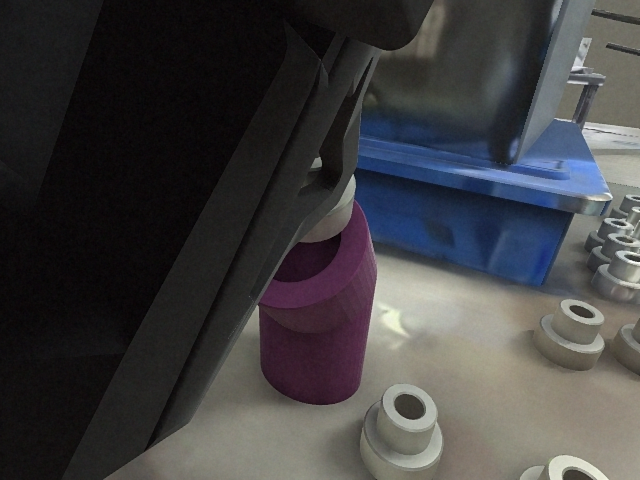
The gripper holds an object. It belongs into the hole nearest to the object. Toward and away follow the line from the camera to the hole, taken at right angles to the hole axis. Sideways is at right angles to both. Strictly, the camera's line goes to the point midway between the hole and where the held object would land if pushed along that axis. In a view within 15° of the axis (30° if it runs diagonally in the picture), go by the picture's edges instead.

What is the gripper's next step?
Swing the object's tail end 17° to the left, pivoting on its leading end. Shift the object 9 mm to the left and 4 mm nearer to the camera. Then guide it straight in.
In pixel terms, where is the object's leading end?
x=308, y=207
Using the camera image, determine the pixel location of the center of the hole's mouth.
x=295, y=239
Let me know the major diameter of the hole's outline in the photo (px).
93
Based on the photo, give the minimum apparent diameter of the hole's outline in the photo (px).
77
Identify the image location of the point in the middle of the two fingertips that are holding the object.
x=312, y=165
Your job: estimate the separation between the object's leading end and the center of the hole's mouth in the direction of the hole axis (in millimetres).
7
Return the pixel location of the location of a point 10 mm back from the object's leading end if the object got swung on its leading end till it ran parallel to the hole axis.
x=300, y=189
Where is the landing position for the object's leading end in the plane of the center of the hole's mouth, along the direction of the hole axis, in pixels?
x=313, y=218
